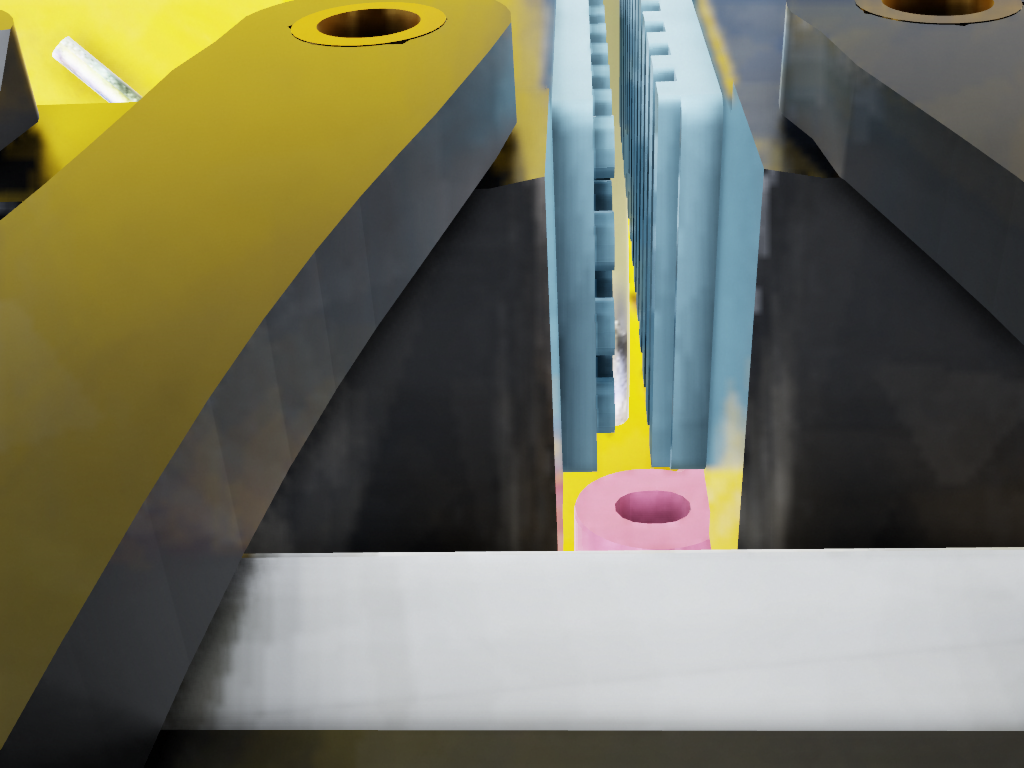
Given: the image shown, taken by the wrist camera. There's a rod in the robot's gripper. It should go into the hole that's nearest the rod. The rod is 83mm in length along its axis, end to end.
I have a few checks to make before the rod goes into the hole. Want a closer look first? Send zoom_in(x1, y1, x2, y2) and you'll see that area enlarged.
zoom_in(470, 190, 970, 690)
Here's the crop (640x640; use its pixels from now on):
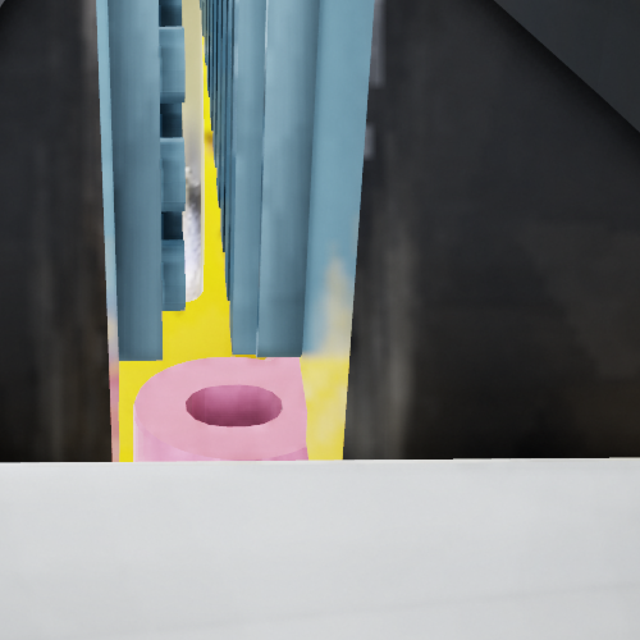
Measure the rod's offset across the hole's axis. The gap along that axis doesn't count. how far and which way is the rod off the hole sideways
4.8 mm left
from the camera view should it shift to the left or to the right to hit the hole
to the right
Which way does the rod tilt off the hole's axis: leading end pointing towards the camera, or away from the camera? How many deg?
Away, 7°
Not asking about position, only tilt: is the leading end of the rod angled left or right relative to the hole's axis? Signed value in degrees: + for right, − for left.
0
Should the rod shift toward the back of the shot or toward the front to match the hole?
Toward the back
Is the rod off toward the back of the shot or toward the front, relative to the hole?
Toward the front
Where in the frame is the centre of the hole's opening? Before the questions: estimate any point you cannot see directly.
(234,405)
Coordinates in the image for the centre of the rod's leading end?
(184,293)
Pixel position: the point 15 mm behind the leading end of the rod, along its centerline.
(185,146)
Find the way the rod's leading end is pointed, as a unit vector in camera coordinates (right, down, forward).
[0.04, 0.84, 0.54]
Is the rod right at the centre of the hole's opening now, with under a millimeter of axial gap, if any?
No
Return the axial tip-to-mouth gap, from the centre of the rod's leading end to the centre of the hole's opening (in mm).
13.5 mm
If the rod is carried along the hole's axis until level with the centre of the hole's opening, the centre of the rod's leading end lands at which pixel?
(182,422)
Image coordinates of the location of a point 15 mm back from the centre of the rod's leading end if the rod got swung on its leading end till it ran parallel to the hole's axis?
(185,137)
